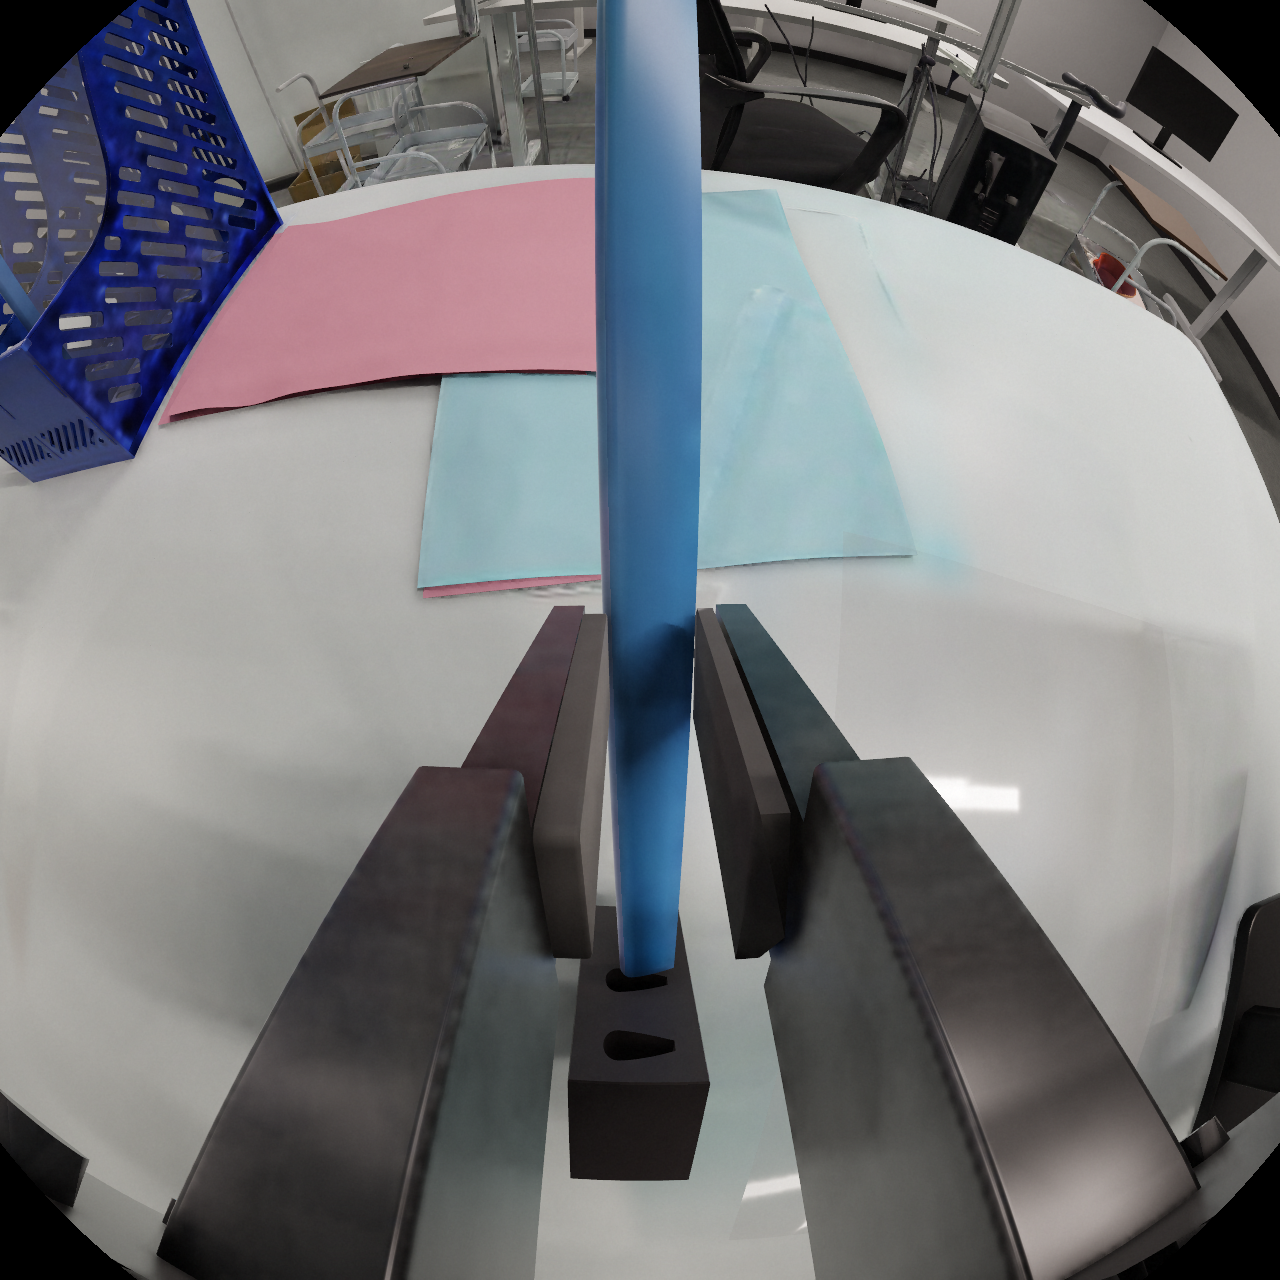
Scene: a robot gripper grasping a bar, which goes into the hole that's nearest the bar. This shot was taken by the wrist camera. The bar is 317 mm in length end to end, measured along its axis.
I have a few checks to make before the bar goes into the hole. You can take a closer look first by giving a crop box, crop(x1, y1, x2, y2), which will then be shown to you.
crop(570, 830, 760, 1020)
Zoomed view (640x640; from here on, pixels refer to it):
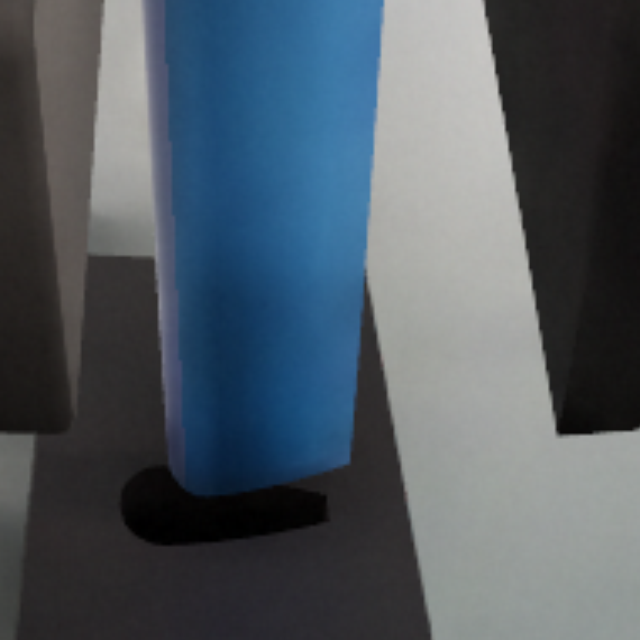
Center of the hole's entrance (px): (223, 506)
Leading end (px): (258, 451)
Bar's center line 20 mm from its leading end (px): (259, 301)
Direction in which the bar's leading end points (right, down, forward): [0.00, 0.89, 0.45]
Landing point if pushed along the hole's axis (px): (254, 494)
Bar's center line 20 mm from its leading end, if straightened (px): (276, 226)
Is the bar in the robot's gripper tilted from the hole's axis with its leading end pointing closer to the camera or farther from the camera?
Farther
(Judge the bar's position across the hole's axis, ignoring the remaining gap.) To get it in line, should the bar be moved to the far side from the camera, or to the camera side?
To the camera side, 1.7 mm.
